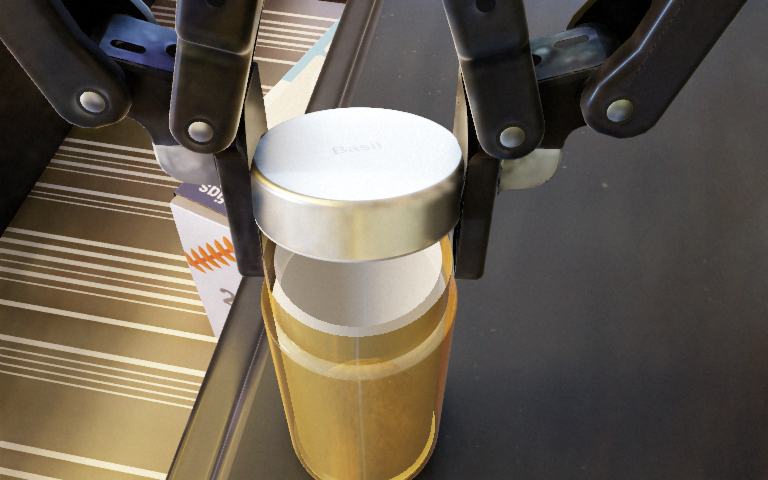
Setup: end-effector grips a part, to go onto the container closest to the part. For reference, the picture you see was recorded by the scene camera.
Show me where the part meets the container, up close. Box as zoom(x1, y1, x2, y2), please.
zoom(130, 30, 560, 460)
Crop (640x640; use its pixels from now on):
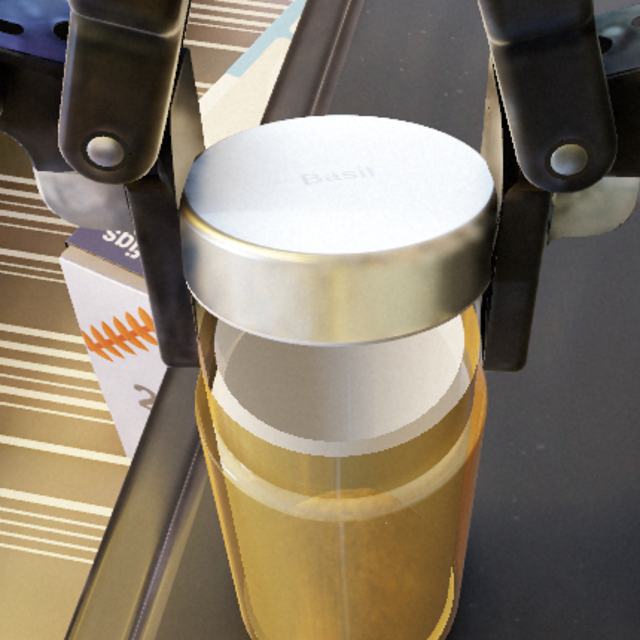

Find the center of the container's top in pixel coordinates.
(341, 381)

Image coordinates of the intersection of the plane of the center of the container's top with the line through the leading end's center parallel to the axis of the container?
(341, 319)

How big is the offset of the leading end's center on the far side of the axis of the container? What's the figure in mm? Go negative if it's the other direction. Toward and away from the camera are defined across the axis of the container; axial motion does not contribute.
11

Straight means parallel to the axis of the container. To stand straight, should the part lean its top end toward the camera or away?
toward

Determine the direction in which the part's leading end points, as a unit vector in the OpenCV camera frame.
[0.00, 0.84, 0.55]

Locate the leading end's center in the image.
(339, 259)

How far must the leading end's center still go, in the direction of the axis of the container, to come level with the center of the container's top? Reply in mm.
14 mm

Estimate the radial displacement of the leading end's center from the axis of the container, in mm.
11 mm
